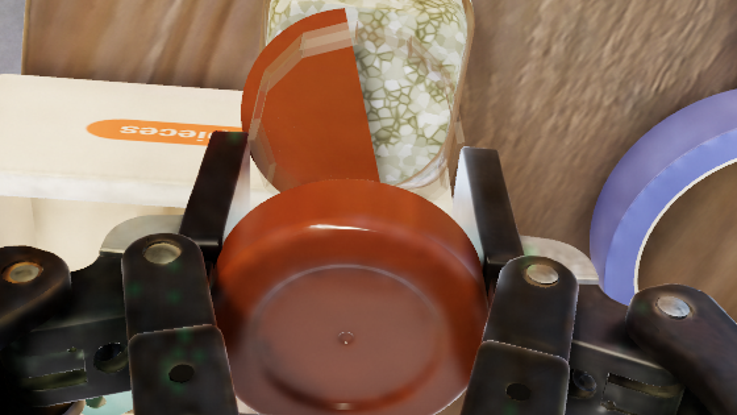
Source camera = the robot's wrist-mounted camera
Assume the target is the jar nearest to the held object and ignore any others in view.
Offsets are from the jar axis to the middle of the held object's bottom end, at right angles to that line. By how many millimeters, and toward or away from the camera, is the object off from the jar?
15.6 mm away from the camera.

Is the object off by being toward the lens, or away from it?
Away from the lens, 15.6 mm.

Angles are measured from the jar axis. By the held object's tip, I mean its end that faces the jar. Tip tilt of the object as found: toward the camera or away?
As found, the tip is tilted 3.7° toward the camera.

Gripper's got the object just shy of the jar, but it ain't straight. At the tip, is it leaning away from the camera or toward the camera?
Toward
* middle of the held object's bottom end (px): (348, 292)
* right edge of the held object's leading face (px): (483, 298)
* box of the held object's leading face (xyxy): [212, 178, 483, 388]
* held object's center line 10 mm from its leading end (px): (346, 332)
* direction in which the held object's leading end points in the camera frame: [0.00, -0.56, 0.83]
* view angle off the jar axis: 26.0 degrees
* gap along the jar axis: 24.4 mm
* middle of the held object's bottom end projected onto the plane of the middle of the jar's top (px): (352, 216)
